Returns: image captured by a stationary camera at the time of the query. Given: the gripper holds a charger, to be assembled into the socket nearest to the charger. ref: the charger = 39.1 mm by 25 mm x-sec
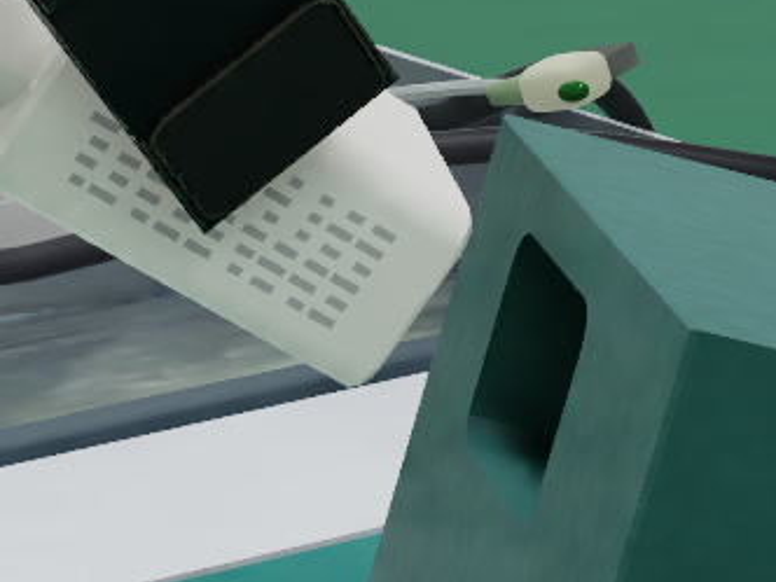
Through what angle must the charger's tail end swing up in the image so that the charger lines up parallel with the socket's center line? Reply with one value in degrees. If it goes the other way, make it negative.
-15
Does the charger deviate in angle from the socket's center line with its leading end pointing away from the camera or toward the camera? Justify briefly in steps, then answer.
If it were straight, the charger would be seen about 77° from end-on
It's seen about 68° from end-on
Its tail end leans 77 - 68 = 9° toward the camera, so its leading end points away from the camera
So: away
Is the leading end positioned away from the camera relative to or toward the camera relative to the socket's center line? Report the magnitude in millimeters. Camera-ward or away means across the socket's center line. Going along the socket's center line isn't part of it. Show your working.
Leading end at (389, 249), socket at (524, 375)
Gap along the axis ≈ 19.9 mm
Pushed straight in, it lands at (551, 288)
Its miss has a component of 5.8 px toward the camera
Scale that way ≈ 2.15 px/mm
Offset = 5.8 / 2.15 = 2.7 mm
So: 2.7 mm toward
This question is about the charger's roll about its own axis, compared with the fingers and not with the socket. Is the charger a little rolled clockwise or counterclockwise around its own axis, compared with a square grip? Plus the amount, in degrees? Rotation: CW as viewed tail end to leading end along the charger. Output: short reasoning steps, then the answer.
Across its leading end, its midline runs from (328, 335) to (450, 162)
Square in the fingers, that would run from (331, 340) to (447, 157)
So it's rolled about 8° clockwise
So: 8° clockwise
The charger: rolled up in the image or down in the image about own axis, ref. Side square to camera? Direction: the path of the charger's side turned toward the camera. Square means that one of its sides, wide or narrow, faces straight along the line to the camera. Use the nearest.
down
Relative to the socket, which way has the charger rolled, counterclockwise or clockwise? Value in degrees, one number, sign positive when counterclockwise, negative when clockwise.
-8
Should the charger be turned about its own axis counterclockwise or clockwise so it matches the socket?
counterclockwise
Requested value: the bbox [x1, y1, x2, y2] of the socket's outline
[461, 224, 593, 535]
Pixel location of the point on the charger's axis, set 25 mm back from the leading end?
(211, 146)
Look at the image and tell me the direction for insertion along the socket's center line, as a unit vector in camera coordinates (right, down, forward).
[0.93, 0.22, 0.29]
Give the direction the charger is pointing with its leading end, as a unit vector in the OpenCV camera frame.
[0.78, 0.46, 0.44]
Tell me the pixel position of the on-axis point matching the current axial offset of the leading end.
(362, 336)
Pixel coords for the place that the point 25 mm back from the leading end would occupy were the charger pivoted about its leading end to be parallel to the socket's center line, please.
(180, 198)
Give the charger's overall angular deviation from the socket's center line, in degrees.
18
